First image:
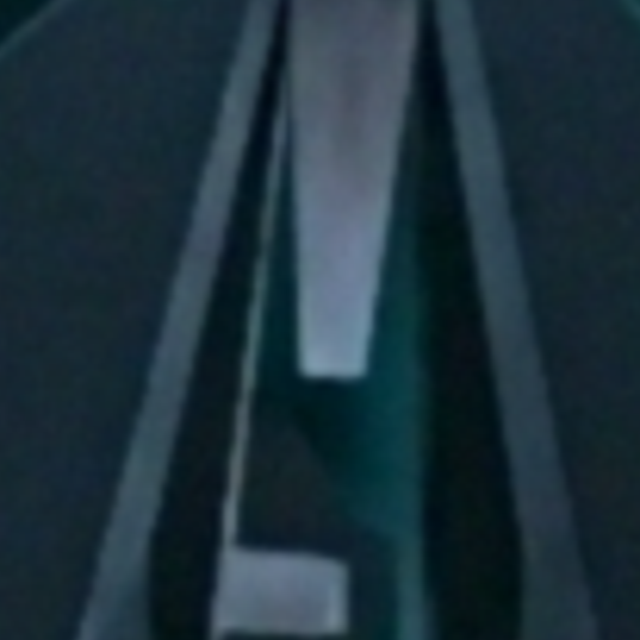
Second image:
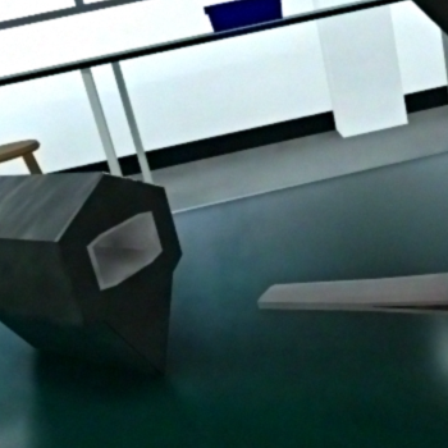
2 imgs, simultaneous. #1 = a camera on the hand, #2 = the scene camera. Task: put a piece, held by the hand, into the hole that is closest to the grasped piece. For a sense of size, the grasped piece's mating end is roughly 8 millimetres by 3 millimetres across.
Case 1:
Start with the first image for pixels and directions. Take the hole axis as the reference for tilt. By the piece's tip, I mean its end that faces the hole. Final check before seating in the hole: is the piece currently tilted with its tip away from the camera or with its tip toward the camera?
It is tilted with its tip 5° away from the camera.

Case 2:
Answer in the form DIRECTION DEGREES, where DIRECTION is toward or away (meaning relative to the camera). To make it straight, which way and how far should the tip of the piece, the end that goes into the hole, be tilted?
toward 5

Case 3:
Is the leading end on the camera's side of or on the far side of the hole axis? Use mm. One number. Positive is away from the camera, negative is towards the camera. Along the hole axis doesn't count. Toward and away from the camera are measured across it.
+5

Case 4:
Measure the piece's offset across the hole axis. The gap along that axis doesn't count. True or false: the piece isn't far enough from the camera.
False

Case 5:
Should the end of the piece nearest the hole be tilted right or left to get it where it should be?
left

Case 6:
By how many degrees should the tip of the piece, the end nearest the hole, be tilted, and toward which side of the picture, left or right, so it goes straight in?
3° to the left

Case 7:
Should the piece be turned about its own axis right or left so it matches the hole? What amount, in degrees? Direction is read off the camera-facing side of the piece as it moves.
0 deg

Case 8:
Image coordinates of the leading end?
[332, 369]

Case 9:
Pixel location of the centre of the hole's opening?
[264, 591]

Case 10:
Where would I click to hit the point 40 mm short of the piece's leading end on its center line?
[350, 66]

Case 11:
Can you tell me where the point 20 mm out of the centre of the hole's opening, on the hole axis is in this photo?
[279, 482]

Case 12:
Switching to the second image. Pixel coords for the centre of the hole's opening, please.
[127, 248]

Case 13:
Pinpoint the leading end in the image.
[267, 296]

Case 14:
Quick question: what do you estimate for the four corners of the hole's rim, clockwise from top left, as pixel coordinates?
[91, 243], [147, 212], [159, 253], [105, 288]

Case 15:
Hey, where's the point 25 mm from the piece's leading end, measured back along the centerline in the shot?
[429, 292]

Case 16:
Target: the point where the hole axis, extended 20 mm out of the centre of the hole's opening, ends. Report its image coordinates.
[212, 254]

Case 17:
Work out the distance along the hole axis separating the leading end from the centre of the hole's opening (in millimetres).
32 mm

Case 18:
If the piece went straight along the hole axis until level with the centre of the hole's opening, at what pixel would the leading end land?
[119, 280]

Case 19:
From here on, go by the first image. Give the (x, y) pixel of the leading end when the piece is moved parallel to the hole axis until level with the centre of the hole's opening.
[302, 557]

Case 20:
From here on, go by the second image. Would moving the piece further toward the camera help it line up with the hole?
No

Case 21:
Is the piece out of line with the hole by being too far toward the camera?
Yes
